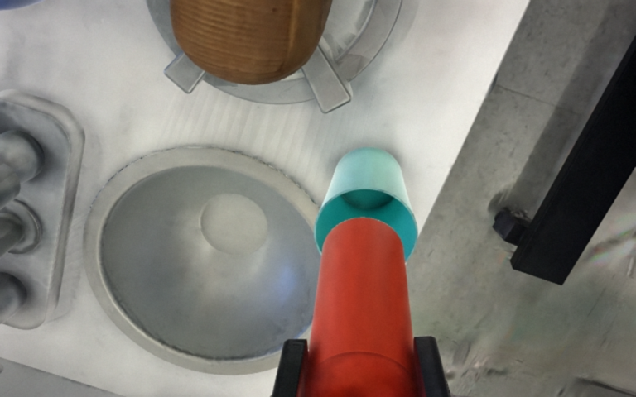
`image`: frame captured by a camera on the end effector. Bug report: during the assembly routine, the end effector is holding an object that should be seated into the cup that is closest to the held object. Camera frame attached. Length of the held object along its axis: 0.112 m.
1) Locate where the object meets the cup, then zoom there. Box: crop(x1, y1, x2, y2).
crop(180, 17, 560, 397)
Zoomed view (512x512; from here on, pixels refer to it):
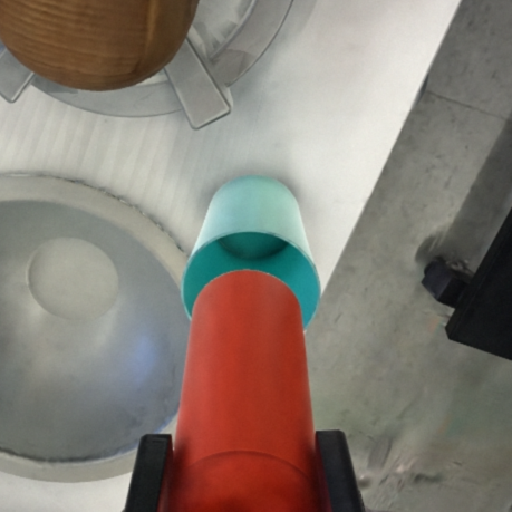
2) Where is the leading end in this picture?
(246, 315)
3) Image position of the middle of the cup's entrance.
(250, 293)
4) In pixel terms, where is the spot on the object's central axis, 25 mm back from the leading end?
(246, 361)
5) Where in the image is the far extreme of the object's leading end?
(244, 360)
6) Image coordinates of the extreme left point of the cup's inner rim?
(183, 289)
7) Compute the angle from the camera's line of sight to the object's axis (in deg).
32 degrees
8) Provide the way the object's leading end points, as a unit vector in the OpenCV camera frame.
[0.07, -0.45, 0.89]
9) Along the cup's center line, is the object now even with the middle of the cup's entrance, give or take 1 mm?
No
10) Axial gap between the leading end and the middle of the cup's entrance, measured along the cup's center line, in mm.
28.1 mm
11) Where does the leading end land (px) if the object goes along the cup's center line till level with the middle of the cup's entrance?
(248, 274)
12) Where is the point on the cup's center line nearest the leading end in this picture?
(248, 335)
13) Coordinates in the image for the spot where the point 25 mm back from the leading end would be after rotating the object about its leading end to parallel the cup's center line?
(244, 359)
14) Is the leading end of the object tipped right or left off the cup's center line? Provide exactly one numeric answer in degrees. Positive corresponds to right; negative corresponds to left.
-1
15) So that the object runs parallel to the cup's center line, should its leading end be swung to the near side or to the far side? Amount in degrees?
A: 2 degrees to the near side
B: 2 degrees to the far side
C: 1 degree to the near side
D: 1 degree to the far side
B
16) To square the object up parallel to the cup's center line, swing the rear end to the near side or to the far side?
Near side
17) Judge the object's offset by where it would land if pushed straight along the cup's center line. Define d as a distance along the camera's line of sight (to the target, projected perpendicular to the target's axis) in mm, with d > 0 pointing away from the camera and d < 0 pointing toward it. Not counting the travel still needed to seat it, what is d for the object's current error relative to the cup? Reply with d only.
-7.2
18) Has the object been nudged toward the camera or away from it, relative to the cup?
Toward it
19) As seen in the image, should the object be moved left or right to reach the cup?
Right
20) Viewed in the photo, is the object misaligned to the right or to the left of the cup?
Left
